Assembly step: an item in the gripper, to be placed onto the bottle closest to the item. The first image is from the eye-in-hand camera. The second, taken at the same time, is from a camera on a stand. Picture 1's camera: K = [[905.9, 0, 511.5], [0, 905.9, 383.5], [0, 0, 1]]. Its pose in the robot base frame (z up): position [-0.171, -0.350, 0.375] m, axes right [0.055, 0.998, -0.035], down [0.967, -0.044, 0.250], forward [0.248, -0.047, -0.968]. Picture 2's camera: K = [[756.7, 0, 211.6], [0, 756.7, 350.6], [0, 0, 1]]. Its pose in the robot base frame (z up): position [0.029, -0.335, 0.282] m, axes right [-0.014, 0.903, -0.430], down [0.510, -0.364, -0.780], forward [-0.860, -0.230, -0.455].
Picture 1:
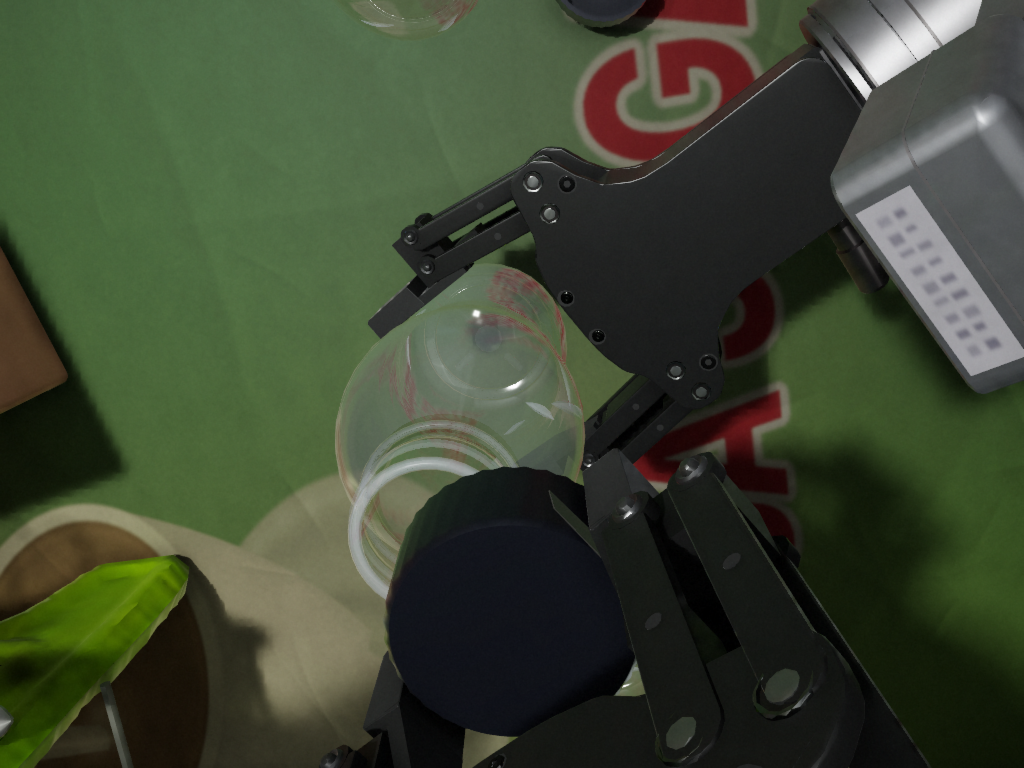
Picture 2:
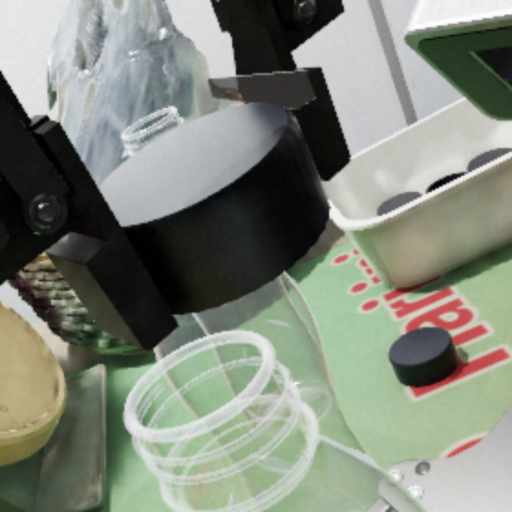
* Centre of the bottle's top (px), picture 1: (431, 540)
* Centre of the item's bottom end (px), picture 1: (515, 573)
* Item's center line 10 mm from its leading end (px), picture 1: (514, 606)
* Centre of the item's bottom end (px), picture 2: (227, 244)
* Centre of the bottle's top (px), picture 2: (194, 378)
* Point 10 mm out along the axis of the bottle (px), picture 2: (172, 339)
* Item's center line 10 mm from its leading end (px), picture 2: (204, 199)
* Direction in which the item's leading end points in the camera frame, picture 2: [0.42, 0.73, 0.54]
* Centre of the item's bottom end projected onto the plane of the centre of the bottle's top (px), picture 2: (274, 338)
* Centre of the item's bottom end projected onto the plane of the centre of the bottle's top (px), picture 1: (518, 521)

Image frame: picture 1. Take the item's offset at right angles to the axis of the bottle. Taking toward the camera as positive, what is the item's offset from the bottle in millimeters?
7 mm

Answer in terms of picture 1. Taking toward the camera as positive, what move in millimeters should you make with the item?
-7 mm

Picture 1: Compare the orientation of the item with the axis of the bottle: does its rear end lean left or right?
Right

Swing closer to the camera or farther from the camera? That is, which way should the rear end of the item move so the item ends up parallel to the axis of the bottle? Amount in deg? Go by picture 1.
5 deg closer

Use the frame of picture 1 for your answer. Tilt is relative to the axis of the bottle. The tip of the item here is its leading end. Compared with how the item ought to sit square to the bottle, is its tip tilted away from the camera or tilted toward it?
Toward it

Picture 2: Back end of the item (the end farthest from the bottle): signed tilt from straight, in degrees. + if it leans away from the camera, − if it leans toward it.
-5°

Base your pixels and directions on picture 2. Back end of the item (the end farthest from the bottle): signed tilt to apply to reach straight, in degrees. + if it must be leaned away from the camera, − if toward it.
5°
